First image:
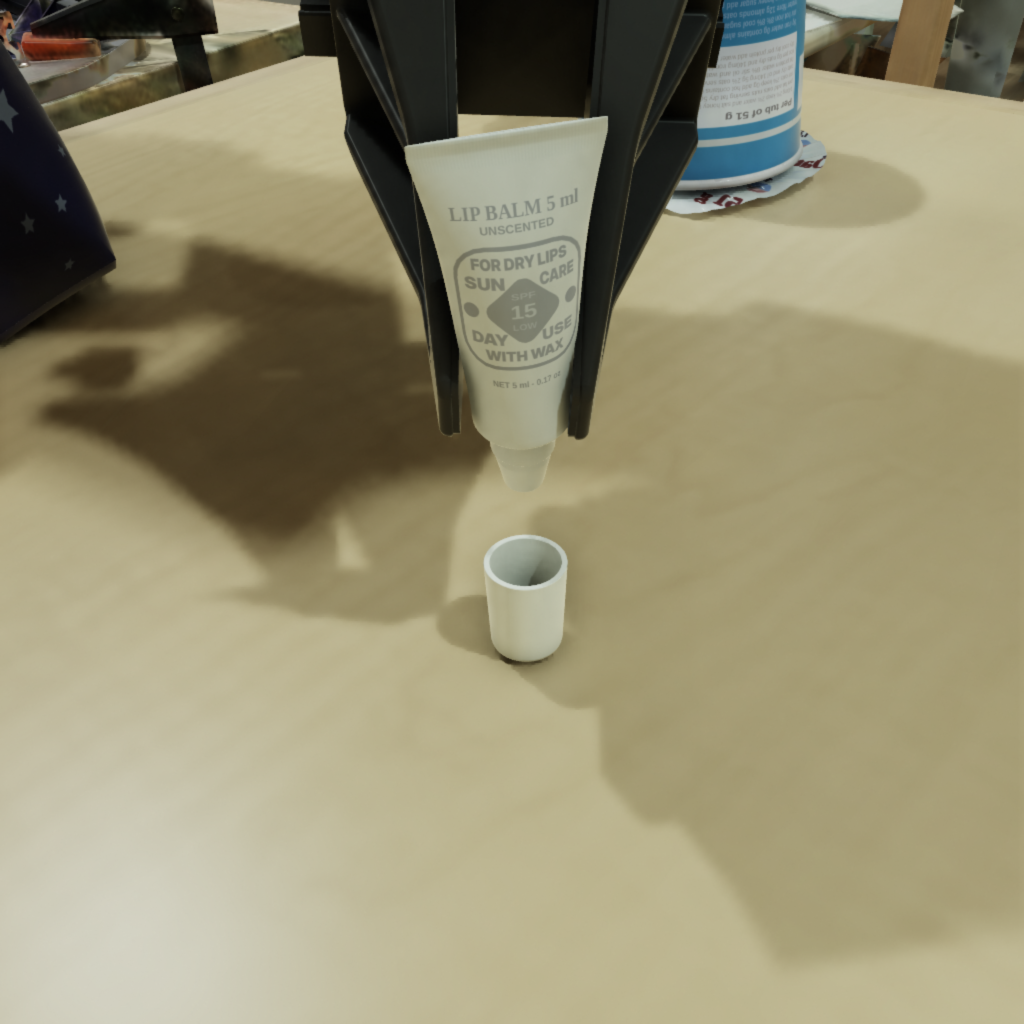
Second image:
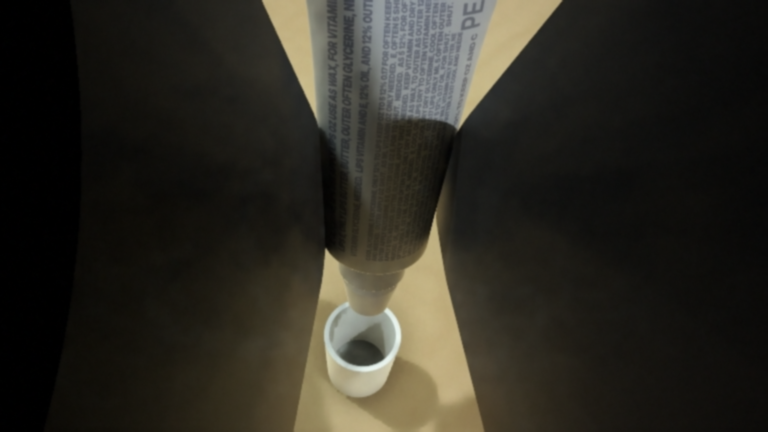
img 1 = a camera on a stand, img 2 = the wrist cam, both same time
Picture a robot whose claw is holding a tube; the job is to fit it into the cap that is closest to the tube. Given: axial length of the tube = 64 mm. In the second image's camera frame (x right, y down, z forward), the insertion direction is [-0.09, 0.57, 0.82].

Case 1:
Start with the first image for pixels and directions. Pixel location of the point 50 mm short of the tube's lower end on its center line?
[513, 228]
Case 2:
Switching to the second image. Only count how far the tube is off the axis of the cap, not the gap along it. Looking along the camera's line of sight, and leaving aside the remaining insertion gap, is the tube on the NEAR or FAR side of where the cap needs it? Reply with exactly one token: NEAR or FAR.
NEAR
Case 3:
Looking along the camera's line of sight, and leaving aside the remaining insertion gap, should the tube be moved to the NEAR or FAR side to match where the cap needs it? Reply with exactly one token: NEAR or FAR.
FAR
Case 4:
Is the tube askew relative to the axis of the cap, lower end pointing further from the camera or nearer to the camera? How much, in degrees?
Nearer, 12 deg
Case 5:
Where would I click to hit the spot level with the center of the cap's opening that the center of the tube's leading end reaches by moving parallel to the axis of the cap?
[362, 341]
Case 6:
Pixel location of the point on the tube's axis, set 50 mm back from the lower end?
[402, 7]
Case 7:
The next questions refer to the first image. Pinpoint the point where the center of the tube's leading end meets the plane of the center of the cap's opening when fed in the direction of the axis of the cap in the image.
[526, 555]
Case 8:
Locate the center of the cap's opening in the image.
[525, 561]
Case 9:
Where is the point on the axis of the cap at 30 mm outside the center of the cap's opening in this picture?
[521, 420]
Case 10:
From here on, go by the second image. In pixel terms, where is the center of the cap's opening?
[362, 333]
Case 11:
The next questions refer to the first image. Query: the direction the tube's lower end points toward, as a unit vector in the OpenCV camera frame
[0.04, 0.63, 0.78]
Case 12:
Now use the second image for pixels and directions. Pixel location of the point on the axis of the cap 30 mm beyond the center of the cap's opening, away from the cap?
[375, 254]
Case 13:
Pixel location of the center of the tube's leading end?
[368, 301]
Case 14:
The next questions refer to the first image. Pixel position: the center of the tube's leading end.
[524, 479]
